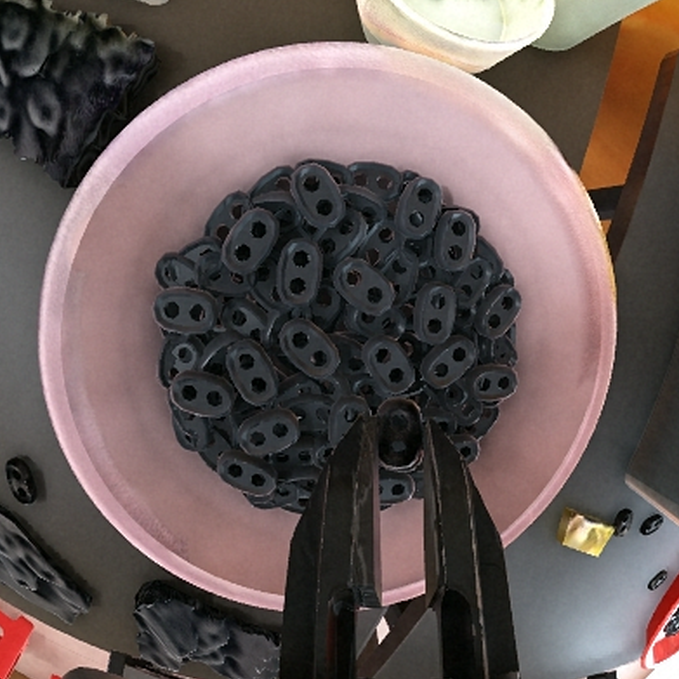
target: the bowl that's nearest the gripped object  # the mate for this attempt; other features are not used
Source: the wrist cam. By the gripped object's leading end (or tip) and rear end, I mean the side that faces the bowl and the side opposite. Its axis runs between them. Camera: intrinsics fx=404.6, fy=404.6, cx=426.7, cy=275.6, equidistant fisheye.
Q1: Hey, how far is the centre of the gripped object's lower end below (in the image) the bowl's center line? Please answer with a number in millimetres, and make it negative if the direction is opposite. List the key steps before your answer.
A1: Leading end at x=398, y=429, bowl at x=365, y=370
Gap along the axis ≈ 4.4 mm
Pushed straight in, it lands at x=393, y=423
Its miss has a component of 56.0 px toward the bottom of the picture
Scale that way ≈ 3.14 px/mm
Offset = 56.0 / 3.14 = 17.8 mm
So: +17.8
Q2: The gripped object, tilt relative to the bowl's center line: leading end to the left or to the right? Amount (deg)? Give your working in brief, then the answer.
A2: Leading end at x=398, y=429
10 mm back along its center line: x=398, y=444
If it were straight, that would be at x=408, y=443
The difference has a component of 10.1 px to the left
At about 3.56 px/mm, that's 10.1 / 3.56 = 2.8 mm
Its rear end leans asin(2.8 / 10) = 16° that way, so its leading end points to the right
So: 16 degrees right
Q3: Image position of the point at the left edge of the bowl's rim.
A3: x=70, y=378
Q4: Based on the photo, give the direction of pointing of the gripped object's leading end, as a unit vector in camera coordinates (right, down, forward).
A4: [-0.08, -0.06, 1.00]
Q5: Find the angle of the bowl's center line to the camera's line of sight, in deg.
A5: 21
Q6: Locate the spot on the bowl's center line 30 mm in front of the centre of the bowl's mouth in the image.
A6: x=394, y=408
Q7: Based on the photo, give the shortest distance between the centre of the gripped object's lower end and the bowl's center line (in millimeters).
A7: 19.6
